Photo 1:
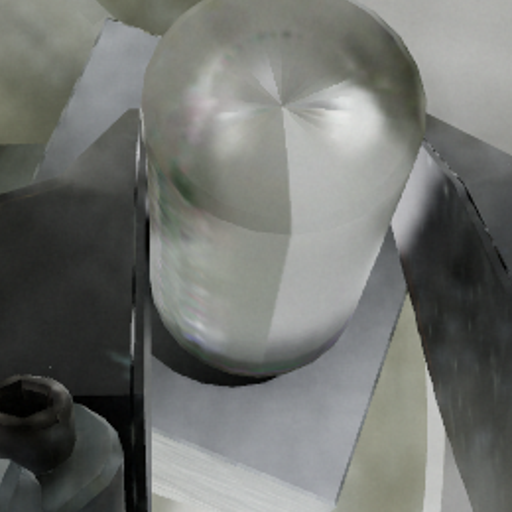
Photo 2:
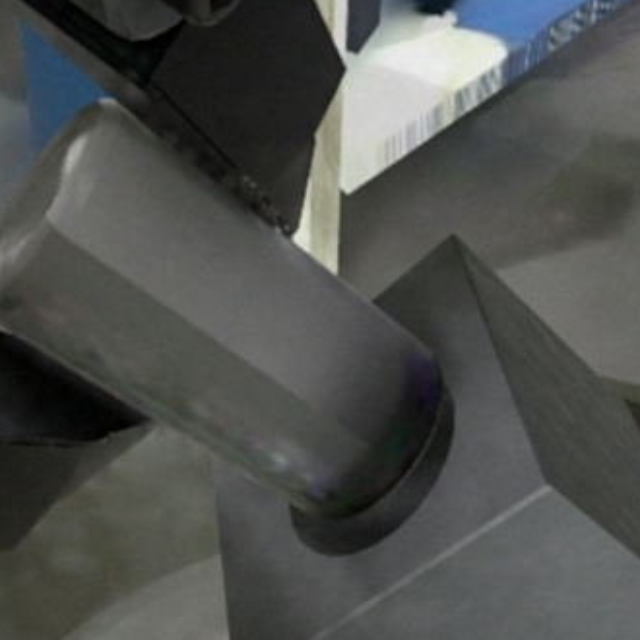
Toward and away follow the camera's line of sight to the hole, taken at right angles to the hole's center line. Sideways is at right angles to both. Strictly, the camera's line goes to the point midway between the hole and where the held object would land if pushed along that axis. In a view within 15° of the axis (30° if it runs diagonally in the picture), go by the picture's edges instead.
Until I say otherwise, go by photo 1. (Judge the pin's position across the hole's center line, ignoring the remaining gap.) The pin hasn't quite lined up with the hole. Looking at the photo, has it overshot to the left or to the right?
It has overshot to the right.

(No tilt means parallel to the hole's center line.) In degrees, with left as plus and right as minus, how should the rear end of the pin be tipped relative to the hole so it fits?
-3°

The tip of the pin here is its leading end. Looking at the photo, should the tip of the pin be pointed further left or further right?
It should be pointed further left.

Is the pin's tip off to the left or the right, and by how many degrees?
The right, 3°

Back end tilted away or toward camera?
away

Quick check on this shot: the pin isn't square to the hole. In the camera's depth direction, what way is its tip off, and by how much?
Toward the camera, 3°

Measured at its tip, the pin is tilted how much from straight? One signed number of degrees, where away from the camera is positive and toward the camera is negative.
-3°
